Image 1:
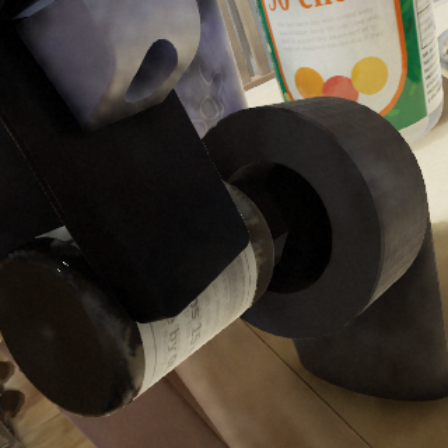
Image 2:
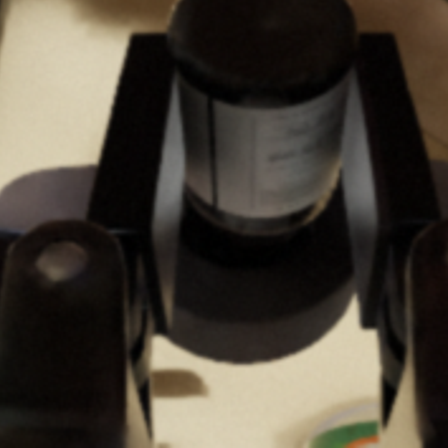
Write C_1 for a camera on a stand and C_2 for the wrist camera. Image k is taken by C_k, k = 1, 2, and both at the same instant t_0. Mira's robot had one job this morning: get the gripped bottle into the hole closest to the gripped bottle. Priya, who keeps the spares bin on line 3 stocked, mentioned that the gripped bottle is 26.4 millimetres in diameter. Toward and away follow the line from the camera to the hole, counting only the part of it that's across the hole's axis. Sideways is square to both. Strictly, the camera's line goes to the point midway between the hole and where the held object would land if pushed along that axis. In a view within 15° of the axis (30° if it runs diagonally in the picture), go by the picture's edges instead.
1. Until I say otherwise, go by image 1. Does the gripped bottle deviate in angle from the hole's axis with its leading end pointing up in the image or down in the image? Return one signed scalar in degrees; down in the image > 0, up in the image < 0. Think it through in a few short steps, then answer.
Leading end at [247, 225]
30 mm back along its center line: [137, 289]
If it were straight, that would be at [132, 277]
The difference has a component of 12.4 px down in the image
At about 6.44 px/mm, that's 12.4 / 6.44 = 1.9 mm
Its rear end leans asin(1.9 / 30) = 4° that way, so its leading end points up in the image
Answer: -4
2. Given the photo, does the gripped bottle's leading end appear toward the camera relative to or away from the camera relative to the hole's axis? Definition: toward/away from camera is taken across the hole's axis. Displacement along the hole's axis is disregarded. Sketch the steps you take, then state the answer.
Image 1: leading end at [247, 225], hole at [271, 229]
Image 2: leading end at [257, 203], hole at [243, 202]
Let g be the gap along the axis, d the offset away from image 1's camera, and s the offset downward in image 1
s ≈ -2.7 mm
In image 1 it looks 4.0 mm out along the axis: 0.62 g + 0.79 d + 0.02 s = 4.0
In image 2 it looks 2.6 mm across the axis (right is positive): 0.99 d - 0.15 s = 2.6
Solving: g = 3.7 mm, d = 2.2 mm
Answer: away
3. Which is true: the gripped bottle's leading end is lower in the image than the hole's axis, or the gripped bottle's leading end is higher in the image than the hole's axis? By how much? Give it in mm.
2.7 mm higher
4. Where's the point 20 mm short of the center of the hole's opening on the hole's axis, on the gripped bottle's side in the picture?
[207, 260]
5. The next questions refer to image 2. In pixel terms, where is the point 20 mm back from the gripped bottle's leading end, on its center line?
[259, 135]
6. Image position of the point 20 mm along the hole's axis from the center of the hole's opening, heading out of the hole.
[243, 143]
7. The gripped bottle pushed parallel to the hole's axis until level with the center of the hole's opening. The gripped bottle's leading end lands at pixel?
[257, 213]
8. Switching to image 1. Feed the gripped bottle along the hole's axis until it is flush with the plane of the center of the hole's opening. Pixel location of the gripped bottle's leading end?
[258, 220]
